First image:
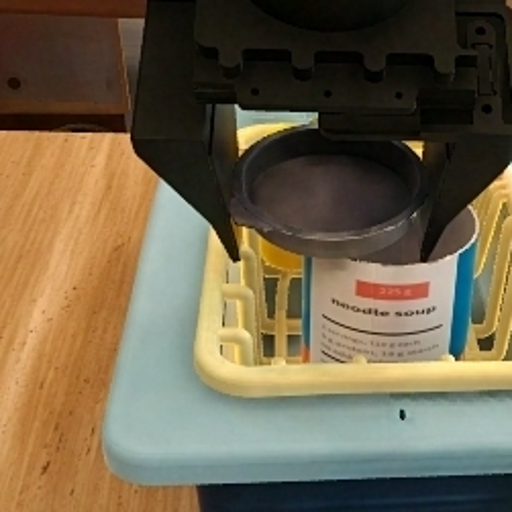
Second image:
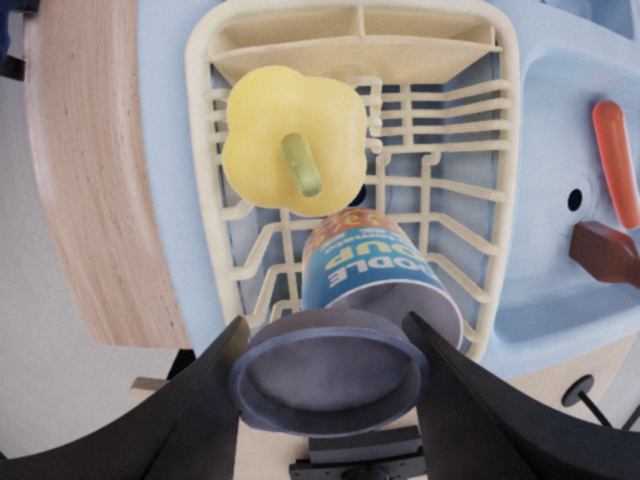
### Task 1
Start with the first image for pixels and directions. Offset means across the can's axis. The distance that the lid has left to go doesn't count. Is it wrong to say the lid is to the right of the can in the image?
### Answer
Yes
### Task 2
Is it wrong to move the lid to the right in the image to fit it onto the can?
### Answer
No
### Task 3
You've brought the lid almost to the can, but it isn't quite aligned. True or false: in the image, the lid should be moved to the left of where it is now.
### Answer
False
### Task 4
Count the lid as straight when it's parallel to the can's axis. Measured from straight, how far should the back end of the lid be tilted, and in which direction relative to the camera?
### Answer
8°, away from the camera
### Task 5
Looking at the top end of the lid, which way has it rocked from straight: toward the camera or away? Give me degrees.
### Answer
Toward the camera, 8°
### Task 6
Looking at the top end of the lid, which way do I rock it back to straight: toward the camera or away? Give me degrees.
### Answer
Away from the camera, 8°
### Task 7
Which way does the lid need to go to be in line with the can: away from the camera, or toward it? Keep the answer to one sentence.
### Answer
It needs to go away from the camera.
